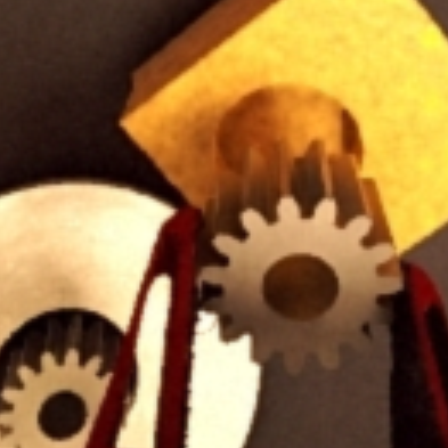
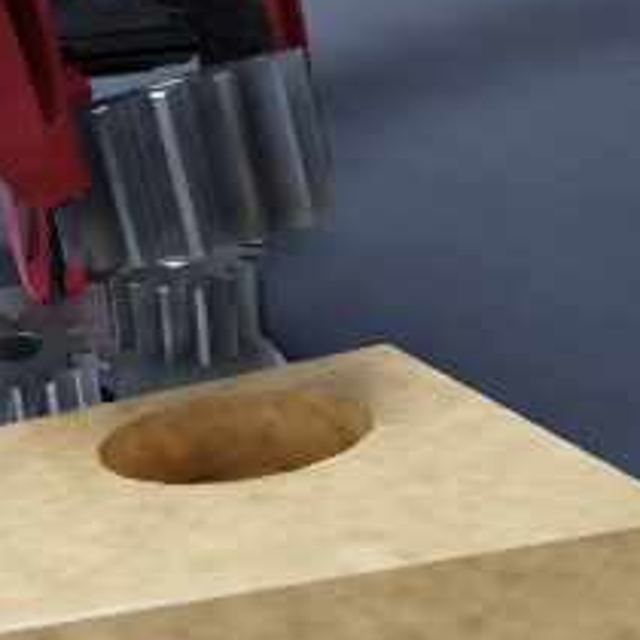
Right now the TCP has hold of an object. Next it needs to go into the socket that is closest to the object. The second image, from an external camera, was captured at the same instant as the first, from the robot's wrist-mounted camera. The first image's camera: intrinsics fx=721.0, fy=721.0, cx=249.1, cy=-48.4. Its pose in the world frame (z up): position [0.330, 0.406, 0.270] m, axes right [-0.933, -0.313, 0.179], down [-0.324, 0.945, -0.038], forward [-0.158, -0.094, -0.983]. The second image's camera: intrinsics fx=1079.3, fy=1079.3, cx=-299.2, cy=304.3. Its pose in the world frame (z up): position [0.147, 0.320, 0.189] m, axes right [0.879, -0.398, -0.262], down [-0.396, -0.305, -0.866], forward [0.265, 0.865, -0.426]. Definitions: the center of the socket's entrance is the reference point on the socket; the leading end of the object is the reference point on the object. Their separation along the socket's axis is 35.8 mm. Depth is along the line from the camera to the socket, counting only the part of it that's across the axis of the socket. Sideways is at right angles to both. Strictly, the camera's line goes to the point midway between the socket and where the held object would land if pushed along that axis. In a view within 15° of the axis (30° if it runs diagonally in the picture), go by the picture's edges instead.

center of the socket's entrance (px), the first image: (288, 154)
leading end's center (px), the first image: (294, 216)
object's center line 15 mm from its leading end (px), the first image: (297, 256)
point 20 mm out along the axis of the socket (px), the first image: (291, 191)
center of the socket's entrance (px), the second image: (228, 434)
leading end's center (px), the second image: (196, 233)
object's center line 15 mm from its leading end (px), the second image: (175, 146)
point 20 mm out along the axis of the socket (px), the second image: (202, 324)
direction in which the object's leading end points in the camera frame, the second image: [0.29, 0.95, 0.12]
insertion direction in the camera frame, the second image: [0.28, 0.95, 0.13]
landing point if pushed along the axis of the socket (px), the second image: (243, 434)
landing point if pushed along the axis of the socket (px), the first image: (288, 145)

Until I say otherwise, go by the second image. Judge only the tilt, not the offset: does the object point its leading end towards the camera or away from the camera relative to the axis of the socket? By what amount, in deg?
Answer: 0°

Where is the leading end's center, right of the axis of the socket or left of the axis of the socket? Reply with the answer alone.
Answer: right

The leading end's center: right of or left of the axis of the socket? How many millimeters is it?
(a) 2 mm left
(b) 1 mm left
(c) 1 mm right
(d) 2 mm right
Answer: d

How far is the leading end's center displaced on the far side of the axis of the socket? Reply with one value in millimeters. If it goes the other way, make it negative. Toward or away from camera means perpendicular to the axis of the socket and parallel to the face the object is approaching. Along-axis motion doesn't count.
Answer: -1

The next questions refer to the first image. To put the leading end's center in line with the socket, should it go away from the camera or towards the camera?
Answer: away
